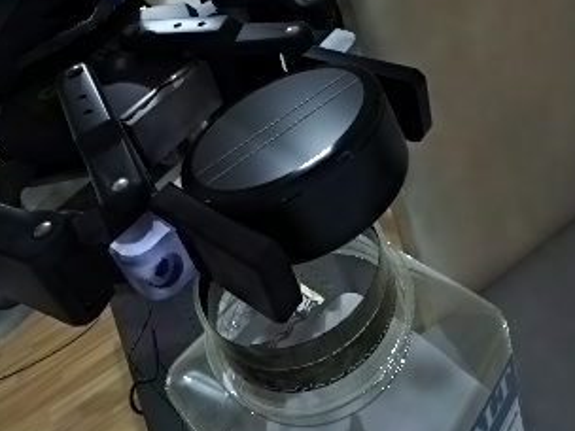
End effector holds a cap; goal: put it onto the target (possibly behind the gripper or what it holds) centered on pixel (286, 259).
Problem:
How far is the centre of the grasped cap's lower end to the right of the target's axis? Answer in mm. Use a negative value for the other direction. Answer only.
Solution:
12.6
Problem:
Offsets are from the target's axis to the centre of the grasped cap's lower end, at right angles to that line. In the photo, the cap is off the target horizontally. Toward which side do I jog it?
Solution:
The left side
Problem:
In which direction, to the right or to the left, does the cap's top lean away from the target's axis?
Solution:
left
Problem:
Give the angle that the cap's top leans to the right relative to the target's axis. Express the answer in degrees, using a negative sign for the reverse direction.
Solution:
-7
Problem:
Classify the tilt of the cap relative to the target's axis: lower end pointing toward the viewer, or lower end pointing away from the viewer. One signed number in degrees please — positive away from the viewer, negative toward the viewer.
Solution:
-7
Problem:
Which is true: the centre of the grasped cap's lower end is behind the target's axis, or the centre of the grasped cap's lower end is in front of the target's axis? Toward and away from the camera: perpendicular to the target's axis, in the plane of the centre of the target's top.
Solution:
behind
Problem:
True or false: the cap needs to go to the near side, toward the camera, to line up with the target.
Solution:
True
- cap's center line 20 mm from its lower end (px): (276, 124)
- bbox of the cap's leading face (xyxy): [217, 118, 409, 269]
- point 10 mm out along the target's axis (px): (274, 231)
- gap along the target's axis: 7.2 mm
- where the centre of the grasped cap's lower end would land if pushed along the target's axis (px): (317, 203)
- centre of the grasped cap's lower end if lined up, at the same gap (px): (277, 239)
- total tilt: 10°
